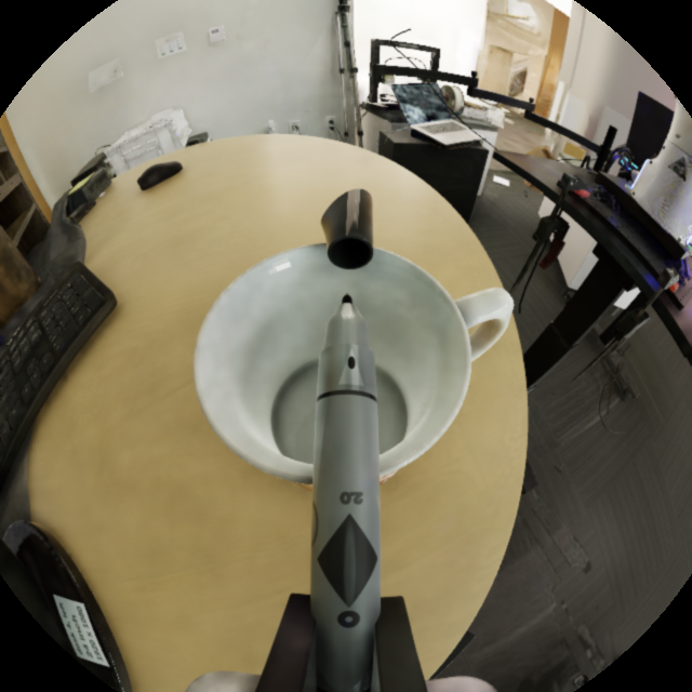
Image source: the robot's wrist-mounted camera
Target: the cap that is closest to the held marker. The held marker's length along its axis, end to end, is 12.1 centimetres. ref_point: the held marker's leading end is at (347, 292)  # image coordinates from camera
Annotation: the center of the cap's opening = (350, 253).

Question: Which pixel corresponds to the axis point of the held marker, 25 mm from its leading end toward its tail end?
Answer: (346, 361)
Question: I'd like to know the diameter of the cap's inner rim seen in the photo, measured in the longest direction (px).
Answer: 40
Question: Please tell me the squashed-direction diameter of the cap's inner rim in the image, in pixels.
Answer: 29
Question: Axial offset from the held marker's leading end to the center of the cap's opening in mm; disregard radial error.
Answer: 16.7 mm
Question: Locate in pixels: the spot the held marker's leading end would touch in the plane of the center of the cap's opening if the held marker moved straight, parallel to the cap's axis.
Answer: (348, 258)
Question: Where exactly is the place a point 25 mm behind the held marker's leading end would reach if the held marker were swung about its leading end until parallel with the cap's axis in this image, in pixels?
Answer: (345, 362)
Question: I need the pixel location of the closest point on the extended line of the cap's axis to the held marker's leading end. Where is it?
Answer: (349, 287)
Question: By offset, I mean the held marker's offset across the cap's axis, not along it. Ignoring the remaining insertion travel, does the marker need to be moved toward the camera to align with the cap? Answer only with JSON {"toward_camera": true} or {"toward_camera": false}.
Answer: {"toward_camera": true}
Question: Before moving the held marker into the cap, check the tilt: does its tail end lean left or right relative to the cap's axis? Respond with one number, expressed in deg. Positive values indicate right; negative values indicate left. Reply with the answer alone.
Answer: 1
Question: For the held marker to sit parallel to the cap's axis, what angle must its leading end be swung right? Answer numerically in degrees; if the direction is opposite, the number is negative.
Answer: 1
